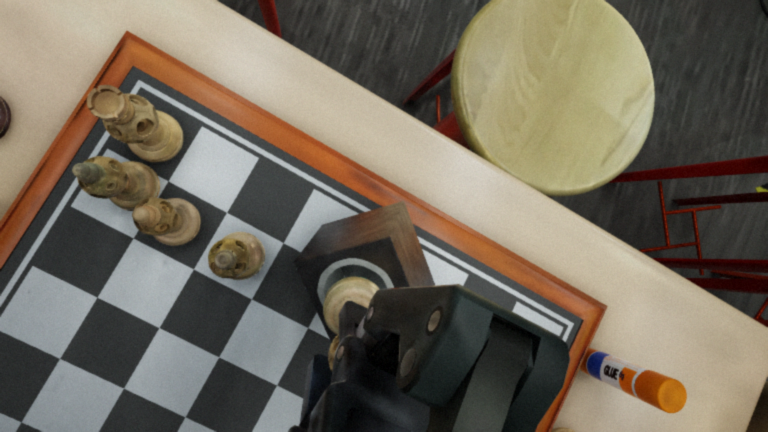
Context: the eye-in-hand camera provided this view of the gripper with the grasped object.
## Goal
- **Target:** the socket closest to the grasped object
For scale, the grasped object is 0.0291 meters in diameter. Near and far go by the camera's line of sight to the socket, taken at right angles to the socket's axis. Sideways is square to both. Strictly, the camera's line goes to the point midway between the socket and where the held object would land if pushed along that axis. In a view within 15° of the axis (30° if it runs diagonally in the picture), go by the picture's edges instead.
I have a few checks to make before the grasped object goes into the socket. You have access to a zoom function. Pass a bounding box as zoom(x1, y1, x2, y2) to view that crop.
zoom(290, 230, 420, 360)
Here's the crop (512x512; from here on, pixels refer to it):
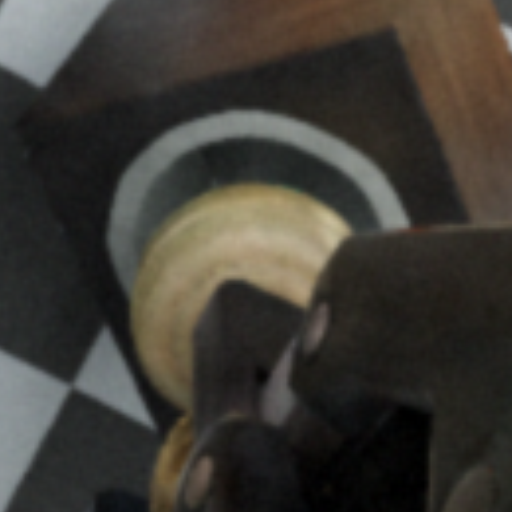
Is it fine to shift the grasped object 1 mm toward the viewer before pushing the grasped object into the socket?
No. Tilt the grasped object's back end 11.4° to the left and 10.7° away from the viewer, pivoting on its leading end. Then make that move, and slide it straight in.
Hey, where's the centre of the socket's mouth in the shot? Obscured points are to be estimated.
(260, 252)
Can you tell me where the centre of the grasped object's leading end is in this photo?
(252, 286)
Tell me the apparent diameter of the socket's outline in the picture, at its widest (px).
261 px
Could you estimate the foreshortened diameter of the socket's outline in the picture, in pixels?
217 px
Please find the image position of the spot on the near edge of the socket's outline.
(306, 147)
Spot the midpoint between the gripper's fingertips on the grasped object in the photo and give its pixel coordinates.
(230, 439)
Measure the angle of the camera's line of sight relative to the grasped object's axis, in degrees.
27.2°
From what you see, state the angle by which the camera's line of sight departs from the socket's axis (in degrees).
34.6°
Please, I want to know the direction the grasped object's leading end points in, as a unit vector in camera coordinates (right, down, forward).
[-0.08, -0.28, 0.96]
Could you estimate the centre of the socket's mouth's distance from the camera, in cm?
23.1 cm
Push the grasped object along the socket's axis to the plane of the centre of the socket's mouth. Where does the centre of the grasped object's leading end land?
(262, 263)
